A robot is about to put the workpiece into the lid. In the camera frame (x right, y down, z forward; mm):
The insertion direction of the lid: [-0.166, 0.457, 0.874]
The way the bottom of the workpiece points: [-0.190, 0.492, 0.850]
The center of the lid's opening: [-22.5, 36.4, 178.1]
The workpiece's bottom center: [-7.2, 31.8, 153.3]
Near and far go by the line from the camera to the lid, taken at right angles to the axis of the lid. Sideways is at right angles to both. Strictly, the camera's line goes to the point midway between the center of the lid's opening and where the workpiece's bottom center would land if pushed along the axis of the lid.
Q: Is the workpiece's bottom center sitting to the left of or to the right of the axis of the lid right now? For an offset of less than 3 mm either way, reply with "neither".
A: Right
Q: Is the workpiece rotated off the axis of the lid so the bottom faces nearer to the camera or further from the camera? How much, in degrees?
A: Nearer, 3 degrees
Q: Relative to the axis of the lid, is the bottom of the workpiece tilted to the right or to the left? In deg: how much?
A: Left, 1 degree
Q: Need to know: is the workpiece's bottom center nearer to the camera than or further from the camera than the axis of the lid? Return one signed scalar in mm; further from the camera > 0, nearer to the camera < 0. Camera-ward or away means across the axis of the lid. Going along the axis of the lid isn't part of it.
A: -4
